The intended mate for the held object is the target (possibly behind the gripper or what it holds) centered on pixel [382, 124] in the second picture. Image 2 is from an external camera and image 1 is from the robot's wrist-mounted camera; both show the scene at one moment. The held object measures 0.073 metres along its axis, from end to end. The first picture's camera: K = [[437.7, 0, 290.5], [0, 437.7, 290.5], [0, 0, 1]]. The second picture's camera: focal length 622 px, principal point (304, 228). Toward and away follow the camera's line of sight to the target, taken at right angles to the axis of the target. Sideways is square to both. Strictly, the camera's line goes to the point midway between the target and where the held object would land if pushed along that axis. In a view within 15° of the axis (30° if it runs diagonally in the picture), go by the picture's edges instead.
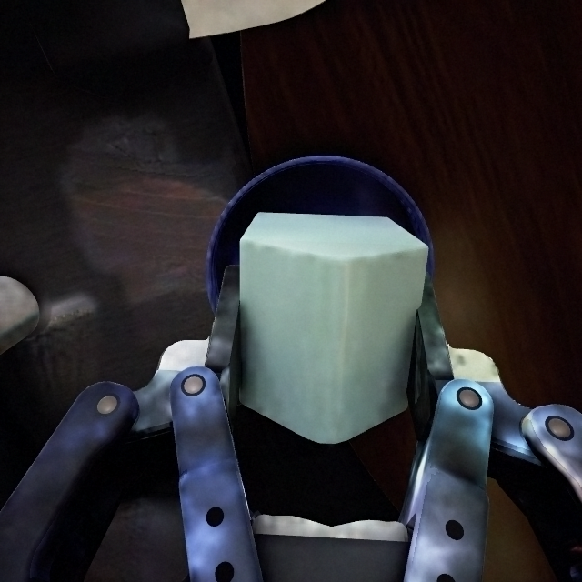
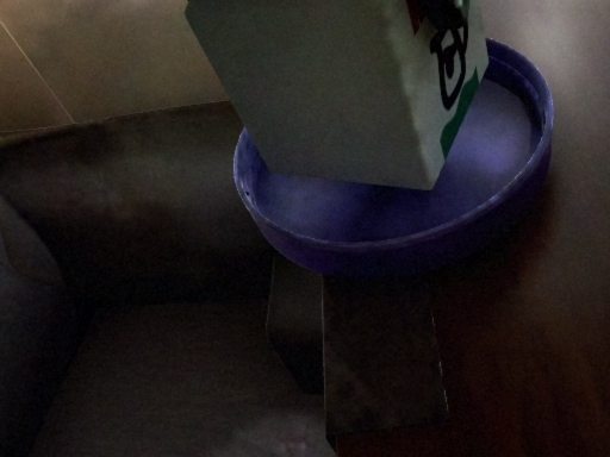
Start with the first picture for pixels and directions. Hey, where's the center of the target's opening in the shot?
(320, 275)
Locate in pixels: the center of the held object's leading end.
(318, 277)
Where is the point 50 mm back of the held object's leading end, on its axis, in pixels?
(326, 323)
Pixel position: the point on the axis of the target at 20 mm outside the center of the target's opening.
(325, 288)
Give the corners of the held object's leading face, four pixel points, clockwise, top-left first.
(256, 211), (388, 216), (376, 337), (254, 332)
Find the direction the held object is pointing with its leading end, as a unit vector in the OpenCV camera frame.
[0.02, -0.30, 0.95]
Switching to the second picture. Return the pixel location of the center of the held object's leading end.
(379, 119)
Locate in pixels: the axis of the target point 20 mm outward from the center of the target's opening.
(368, 68)
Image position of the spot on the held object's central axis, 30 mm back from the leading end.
(349, 32)
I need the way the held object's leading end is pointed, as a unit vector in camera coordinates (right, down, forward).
[0.34, 0.62, 0.71]
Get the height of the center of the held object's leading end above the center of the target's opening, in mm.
2.1 mm
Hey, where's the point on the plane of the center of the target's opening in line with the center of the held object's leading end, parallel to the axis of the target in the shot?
(380, 124)
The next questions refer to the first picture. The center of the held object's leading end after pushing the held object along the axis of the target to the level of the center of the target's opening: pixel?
(318, 276)
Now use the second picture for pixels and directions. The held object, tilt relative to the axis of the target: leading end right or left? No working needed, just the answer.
right
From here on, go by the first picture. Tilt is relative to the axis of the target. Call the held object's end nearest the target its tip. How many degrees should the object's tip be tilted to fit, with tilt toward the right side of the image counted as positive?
-3°
